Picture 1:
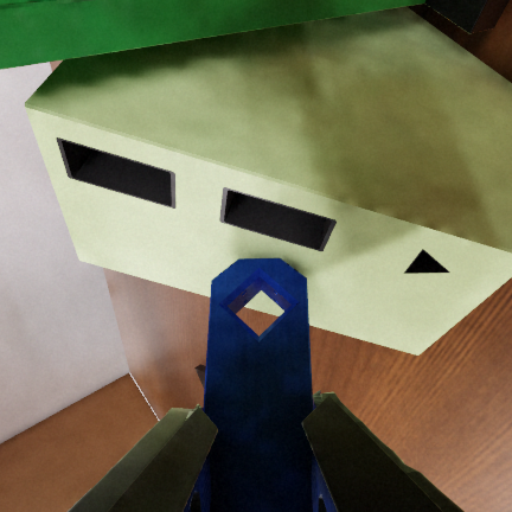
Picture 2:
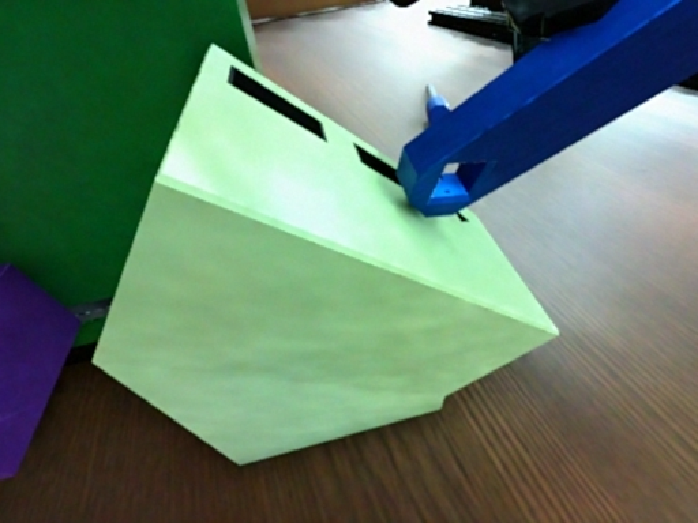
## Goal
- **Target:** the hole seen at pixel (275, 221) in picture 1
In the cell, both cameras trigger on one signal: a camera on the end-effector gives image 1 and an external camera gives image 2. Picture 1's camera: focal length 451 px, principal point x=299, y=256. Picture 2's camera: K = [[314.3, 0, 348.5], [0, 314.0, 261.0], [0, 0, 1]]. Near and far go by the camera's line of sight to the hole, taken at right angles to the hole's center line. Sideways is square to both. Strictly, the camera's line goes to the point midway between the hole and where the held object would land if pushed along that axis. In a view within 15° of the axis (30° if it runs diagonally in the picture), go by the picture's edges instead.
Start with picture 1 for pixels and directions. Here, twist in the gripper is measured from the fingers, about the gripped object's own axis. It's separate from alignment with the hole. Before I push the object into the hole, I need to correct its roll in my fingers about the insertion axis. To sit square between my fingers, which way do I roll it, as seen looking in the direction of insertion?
Clockwise

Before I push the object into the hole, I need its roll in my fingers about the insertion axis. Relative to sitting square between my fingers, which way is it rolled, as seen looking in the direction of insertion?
Counterclockwise

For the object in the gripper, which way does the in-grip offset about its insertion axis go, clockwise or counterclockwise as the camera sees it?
counterclockwise

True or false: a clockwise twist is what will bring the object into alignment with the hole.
True

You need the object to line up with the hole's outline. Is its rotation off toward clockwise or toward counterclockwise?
It's off toward counterclockwise.

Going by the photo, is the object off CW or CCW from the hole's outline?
It's off 10.5° CCW.

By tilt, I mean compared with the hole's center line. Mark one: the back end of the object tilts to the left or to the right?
right

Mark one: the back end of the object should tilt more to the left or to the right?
left

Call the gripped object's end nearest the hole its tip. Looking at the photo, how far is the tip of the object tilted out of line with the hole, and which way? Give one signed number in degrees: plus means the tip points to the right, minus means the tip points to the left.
-14.5°

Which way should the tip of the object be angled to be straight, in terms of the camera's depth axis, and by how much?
Away from the camera, 4.3°

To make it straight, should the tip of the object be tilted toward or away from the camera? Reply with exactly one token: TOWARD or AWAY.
AWAY

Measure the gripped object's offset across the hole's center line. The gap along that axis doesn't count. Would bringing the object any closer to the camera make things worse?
No

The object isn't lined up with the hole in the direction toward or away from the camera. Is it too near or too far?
Too far

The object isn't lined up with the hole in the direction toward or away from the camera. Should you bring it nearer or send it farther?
Nearer
